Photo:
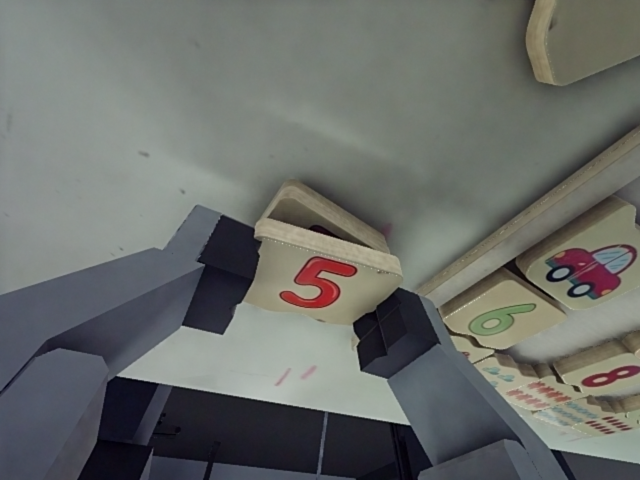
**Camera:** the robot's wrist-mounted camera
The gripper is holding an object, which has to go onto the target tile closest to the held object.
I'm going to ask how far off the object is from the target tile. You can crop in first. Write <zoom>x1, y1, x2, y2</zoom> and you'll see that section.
<zoom>200, 60, 490, 350</zoom>
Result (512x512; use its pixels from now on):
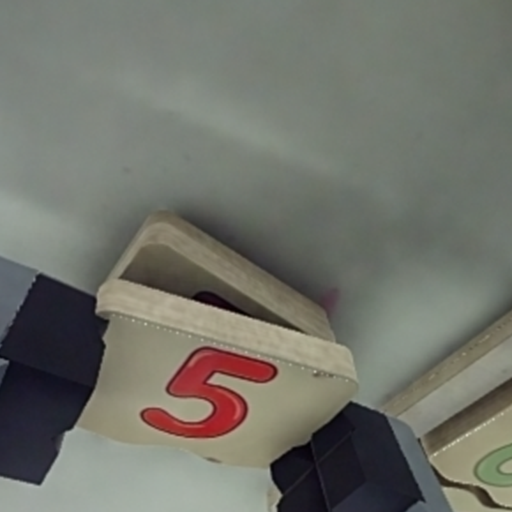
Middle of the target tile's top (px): [200, 362]
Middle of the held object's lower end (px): [203, 376]
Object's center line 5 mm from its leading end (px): [201, 404]
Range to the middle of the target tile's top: 7.1 cm
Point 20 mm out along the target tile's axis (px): [194, 477]
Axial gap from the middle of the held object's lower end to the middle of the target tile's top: 3 mm
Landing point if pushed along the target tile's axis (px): [204, 362]
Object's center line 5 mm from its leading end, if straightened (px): [202, 401]
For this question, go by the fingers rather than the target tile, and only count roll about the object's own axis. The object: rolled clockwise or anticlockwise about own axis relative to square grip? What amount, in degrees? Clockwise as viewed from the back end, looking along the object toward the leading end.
9° anticlockwise
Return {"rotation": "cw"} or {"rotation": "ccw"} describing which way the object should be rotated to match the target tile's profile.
{"rotation": "cw"}
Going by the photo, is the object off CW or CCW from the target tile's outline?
It's off 16° CCW.
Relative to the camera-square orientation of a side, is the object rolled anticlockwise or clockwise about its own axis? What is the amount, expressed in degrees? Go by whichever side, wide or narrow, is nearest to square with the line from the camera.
17° clockwise
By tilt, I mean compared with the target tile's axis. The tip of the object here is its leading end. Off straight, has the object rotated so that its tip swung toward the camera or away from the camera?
Toward the camera
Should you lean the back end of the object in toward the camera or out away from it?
toward
